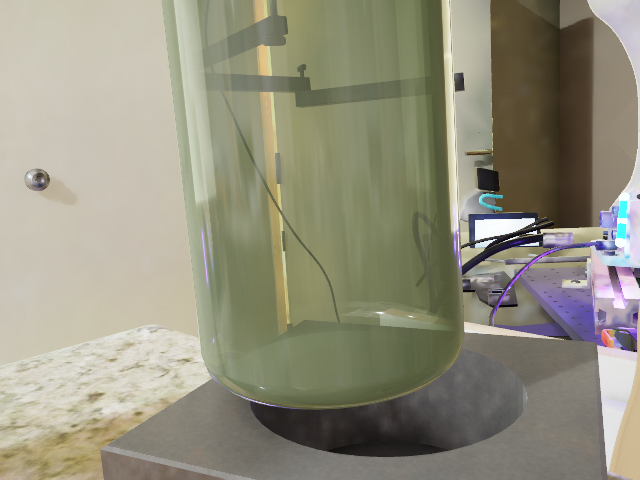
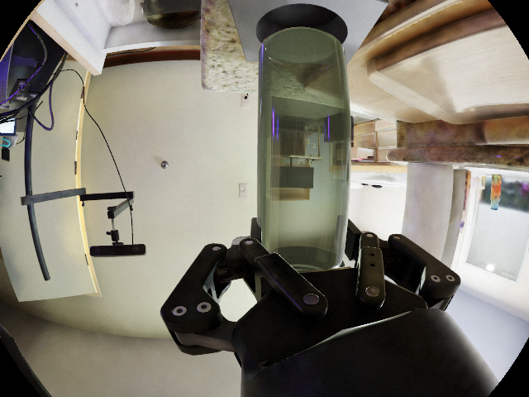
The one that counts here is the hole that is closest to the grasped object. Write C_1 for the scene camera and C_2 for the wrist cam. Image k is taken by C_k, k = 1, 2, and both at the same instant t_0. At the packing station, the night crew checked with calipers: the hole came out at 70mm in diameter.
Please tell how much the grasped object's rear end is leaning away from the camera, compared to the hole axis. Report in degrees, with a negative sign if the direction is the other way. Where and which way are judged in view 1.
0

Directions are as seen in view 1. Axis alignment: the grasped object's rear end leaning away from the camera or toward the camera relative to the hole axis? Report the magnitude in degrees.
0°

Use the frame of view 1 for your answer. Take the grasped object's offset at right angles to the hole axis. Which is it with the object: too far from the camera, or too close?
Too far from the camera, 4 mm.

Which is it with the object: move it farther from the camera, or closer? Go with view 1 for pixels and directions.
Move it closer to the camera, 4 mm.

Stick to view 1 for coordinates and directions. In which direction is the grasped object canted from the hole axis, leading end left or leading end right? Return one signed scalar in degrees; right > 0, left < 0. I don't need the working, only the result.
+1
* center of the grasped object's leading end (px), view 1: [334, 361]
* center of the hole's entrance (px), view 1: [384, 384]
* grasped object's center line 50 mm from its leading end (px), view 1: [319, 175]
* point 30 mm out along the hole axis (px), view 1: [378, 272]
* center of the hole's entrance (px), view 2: [301, 33]
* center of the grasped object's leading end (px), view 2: [301, 47]
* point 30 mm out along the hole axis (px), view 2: [303, 64]
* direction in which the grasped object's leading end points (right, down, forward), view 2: [0.01, -0.99, -0.15]
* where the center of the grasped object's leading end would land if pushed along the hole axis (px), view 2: [301, 43]
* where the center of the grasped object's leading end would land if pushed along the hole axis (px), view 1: [335, 379]

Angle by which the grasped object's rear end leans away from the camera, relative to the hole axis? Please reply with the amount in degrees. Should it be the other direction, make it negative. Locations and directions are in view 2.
+1
